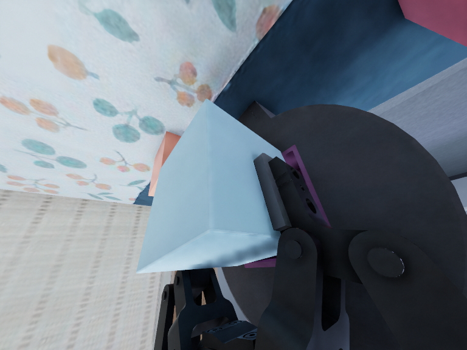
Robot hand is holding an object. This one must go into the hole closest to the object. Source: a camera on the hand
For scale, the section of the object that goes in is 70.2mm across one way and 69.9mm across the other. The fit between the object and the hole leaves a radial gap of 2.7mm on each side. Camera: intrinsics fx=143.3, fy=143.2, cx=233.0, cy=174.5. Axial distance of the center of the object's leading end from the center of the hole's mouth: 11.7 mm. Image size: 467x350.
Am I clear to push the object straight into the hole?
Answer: No. Tilt the object's rear end 6° toward the bottom of the picture and 2° to the far side, pivoting on its leading end. Turn it 7° clockwise, as seen from its rear end. Then push it straight in.
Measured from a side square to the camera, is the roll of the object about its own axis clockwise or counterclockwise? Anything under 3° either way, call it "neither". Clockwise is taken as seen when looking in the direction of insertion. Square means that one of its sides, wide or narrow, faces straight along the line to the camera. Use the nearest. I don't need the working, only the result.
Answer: counterclockwise
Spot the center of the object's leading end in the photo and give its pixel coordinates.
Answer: (259, 207)
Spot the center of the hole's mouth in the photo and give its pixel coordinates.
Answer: (268, 209)
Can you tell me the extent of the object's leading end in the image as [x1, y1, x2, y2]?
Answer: [228, 150, 325, 266]
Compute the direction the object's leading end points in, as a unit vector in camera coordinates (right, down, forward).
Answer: [0.76, 0.31, 0.57]
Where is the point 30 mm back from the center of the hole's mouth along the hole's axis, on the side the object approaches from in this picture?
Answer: (241, 206)
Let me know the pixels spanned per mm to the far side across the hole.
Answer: 0.9
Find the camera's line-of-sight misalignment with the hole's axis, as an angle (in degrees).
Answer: 40°
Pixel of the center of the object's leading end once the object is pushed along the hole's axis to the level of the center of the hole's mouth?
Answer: (269, 208)
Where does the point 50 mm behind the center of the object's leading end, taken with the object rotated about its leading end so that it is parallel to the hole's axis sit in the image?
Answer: (202, 200)
